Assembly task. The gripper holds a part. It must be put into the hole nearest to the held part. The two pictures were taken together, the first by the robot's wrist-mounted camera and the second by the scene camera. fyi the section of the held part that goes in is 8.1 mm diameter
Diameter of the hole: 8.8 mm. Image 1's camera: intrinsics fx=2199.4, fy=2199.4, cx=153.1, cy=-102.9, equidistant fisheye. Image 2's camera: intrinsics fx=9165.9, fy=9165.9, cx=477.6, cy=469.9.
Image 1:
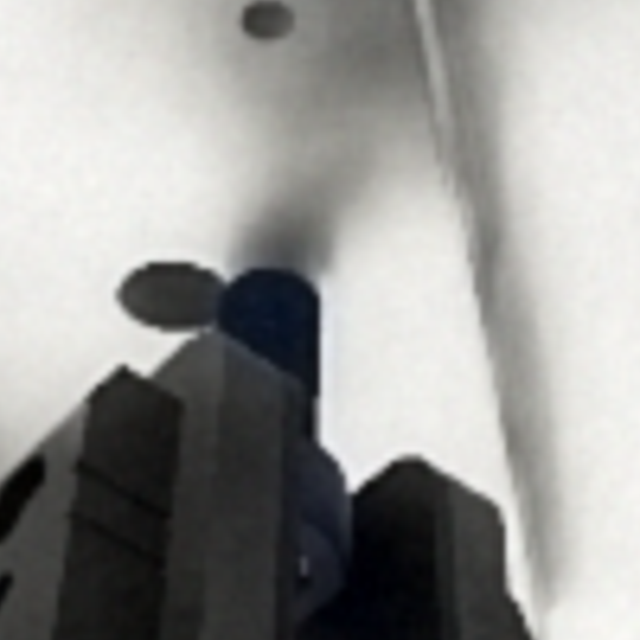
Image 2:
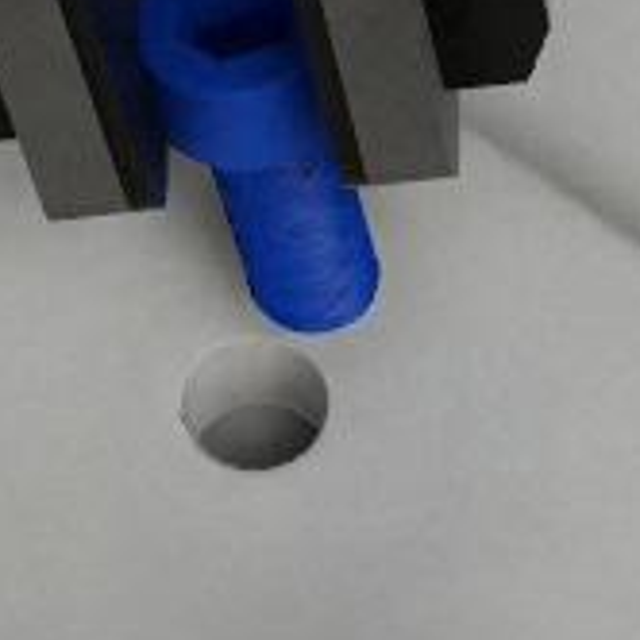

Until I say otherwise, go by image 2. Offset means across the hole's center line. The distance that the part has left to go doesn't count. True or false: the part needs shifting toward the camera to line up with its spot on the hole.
True

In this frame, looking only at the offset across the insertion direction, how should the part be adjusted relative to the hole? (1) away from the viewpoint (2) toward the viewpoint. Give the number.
2

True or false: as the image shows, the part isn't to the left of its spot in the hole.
True

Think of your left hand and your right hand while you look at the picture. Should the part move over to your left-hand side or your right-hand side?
It should move over to the left-hand side.

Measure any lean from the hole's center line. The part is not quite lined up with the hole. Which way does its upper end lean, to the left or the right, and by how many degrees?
To the left, 7.7°

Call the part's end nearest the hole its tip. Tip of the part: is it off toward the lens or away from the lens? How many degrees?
Toward the lens, 9.4°

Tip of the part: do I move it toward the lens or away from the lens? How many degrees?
Away from the lens, 9.4°
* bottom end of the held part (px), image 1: [268, 303]
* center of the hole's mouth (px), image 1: [174, 297]
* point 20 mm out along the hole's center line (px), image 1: [160, 512]
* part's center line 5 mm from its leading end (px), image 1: [266, 346]
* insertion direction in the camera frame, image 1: [0.06, -0.67, 0.74]
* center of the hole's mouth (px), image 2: [254, 402]
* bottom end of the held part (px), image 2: [315, 282]
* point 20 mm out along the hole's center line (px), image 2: [242, 255]
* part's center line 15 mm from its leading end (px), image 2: [272, 139]
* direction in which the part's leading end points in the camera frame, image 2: [0.16, 0.56, 0.81]
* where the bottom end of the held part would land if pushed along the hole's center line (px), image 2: [317, 300]
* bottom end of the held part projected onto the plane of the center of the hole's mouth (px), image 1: [269, 277]

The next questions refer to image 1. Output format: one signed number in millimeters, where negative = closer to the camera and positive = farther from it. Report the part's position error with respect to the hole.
-3.1

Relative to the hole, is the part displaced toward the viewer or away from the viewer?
Toward the viewer

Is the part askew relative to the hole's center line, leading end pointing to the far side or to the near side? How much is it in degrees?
far side, 12.1°

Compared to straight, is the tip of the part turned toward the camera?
No
